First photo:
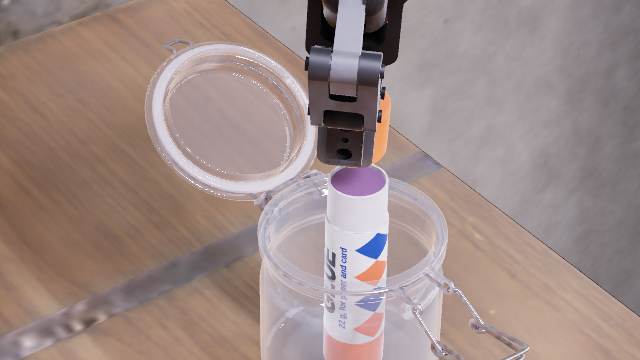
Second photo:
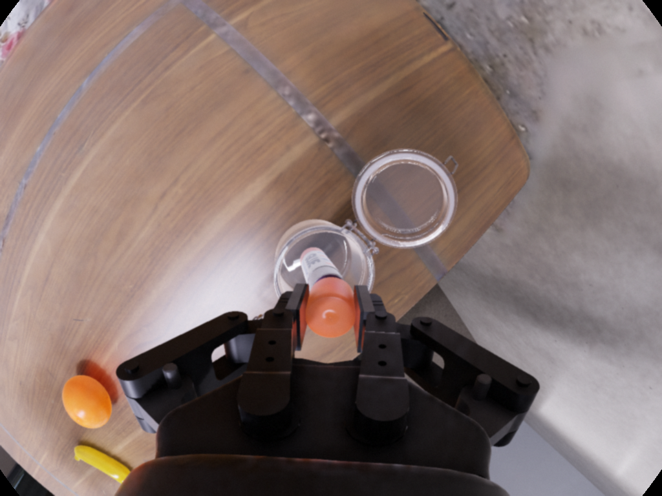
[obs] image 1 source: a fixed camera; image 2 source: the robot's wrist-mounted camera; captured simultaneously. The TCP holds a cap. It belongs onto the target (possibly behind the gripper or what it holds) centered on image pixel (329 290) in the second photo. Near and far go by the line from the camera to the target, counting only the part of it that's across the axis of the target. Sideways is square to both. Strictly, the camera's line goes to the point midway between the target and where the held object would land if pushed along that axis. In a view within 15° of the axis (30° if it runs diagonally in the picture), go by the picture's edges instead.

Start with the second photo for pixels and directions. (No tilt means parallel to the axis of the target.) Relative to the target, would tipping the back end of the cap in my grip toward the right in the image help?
Yes

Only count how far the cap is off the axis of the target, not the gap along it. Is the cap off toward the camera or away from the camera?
toward the camera

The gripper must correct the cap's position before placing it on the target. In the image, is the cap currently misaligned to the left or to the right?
To the left

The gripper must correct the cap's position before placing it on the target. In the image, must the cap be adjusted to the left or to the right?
To the right
